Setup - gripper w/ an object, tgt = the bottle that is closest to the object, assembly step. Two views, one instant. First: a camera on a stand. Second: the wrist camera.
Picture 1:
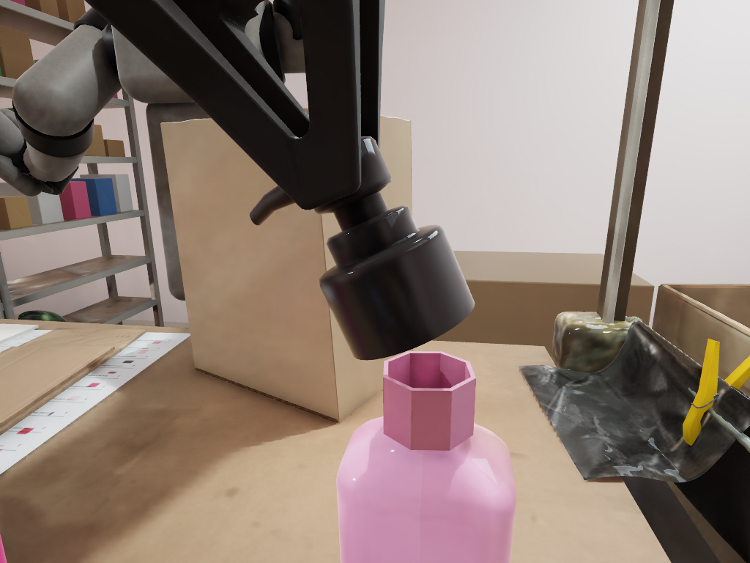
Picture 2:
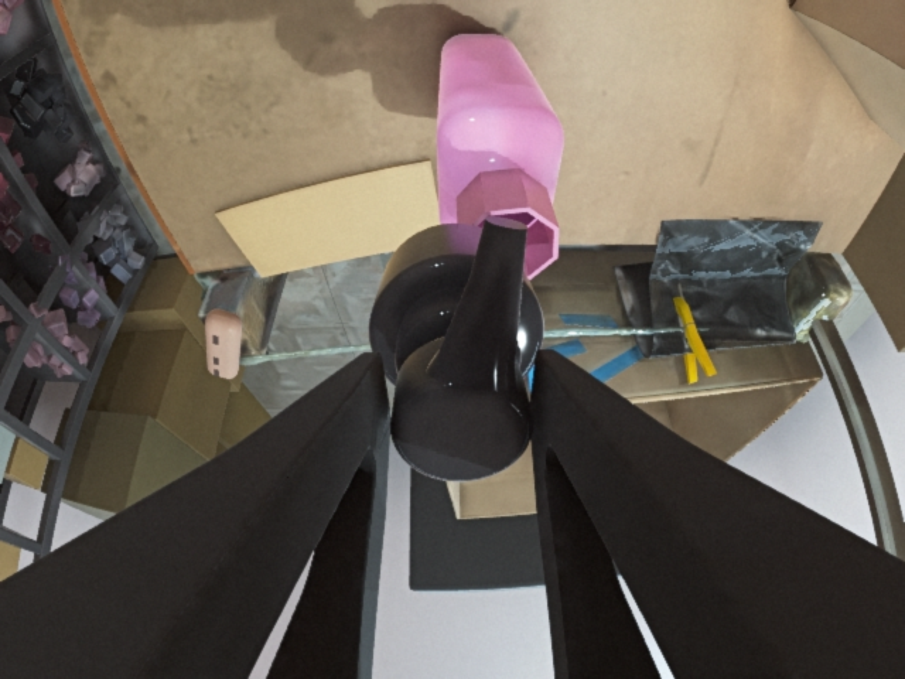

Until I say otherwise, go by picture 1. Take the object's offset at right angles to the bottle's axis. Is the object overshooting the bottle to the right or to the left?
left
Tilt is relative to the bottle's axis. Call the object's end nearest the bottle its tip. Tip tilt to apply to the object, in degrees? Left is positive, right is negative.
+24.0°
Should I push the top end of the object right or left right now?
Right
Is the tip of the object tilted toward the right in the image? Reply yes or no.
yes
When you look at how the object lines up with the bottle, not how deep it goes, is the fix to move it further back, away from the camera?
Yes
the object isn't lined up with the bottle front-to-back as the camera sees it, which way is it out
forward, toward the camera
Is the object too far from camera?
No
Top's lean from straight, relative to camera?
2.3° away from the camera.
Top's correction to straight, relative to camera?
2.3° toward the camera.
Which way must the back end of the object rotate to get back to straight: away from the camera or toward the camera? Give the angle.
Toward the camera, 2.3°
